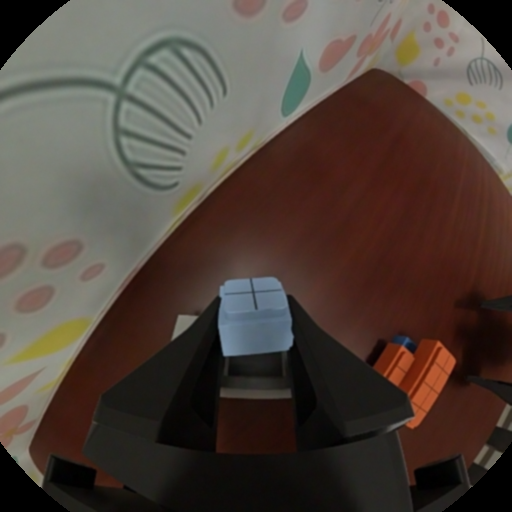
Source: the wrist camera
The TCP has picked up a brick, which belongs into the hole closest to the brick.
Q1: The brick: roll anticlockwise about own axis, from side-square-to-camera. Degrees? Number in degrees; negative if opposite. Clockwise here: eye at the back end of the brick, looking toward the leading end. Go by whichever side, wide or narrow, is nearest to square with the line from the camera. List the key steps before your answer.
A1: Across its leading end, its midline runs from (223, 333) to (284, 327)
Square to the camera, that would run from (223, 331) to (285, 329)
So it's rolled about 5° anticlockwise
So: 5

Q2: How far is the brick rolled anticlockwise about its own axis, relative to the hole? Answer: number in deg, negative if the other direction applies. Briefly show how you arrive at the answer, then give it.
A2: Across its leading end, its midline runs from (223, 333) to (284, 327)
Matched to the hole, that would run from (223, 330) to (285, 330)
So it's rolled about 8° anticlockwise
So: 8

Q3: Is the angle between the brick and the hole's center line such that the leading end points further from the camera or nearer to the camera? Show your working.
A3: Leading end at (254, 331)
20 mm back along its center line: (253, 299)
If it were straight, that would be at (253, 307)
The difference has a component of 8.8 px further from the camera
At about 1.72 px/mm, that's 8.8 / 1.72 = 5.1 mm
Its back end leans asin(5.1 / 20) = 15° that way, so its leading end points nearer to the camera
So: Nearer

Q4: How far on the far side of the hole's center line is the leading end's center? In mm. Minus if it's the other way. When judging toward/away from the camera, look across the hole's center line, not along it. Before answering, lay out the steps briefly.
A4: Leading end at (254, 331), hole at (255, 350)
Gap along the axis ≈ 16.7 mm
Pushed straight in, it lands at (254, 345)
Its miss has a component of 4.4 px further from the camera
Scale that way ≈ 1.53 px/mm
Offset = 4.4 / 1.53 = 2.9 mm
So: 2.9

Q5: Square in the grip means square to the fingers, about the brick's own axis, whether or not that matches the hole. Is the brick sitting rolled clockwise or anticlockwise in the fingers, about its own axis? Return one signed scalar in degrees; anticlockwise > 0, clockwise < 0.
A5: 6
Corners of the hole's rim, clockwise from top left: (228, 326), (282, 326), (285, 376), (223, 375)
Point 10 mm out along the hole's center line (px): (255, 341)
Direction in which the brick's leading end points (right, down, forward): [0.02, 0.91, 0.40]
